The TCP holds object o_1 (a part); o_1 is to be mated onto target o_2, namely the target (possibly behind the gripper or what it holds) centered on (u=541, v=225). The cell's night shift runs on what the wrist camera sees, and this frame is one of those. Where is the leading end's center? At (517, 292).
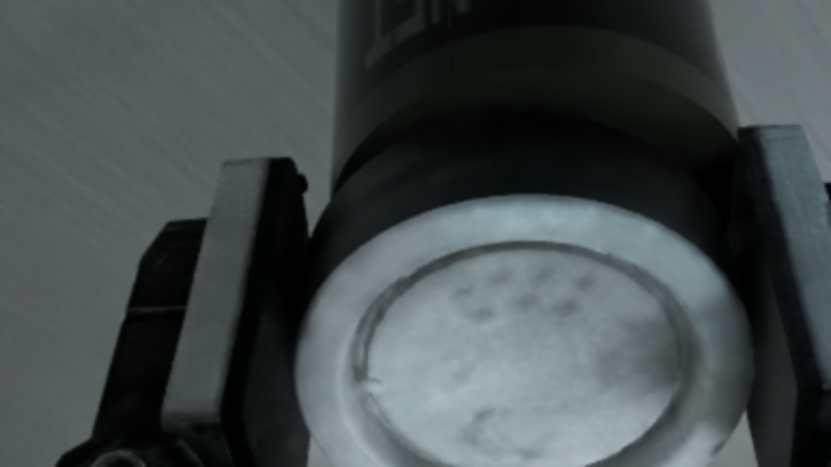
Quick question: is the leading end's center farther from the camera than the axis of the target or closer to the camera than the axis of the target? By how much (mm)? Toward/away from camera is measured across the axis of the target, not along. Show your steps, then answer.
Leading end at (517, 292), target at (541, 225)
Gap along the axis ≈ 5.4 mm
Pushed straight on, it lands at (514, 249)
Its miss has a component of 21.6 px farther from the camera
Scale that way ≈ 6.88 px/mm
Offset = 21.6 / 6.88 = 3.1 mm
Answer: 3.1 mm farther

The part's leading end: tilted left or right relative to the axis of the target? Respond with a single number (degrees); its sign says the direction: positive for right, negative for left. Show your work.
Leading end at (517, 292)
10 mm back along its center line: (521, 364)
If it were straight, that would be at (523, 377)
The difference has a component of 0.7 px left
At about 11.12 px/mm, that's 0.7 / 11.12 = 0.1 mm
Its rear end leans asin(0.1 / 10) = 1° that way, so its leading end points right
Answer: 1

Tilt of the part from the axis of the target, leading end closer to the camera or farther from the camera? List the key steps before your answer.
Leading end at (517, 292)
10 mm back along its center line: (521, 364)
If it were straight, that would be at (523, 377)
The difference has a component of 11.8 px closer to the camera
At about 6.57 px/mm, that's 11.8 / 6.57 = 1.8 mm
Its rear end leans asin(1.8 / 10) = 10° that way, so its leading end points farther from the camera
Answer: farther
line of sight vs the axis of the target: 48°
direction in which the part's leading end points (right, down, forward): [-0.01, -0.65, 0.76]
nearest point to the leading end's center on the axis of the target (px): (545, 268)
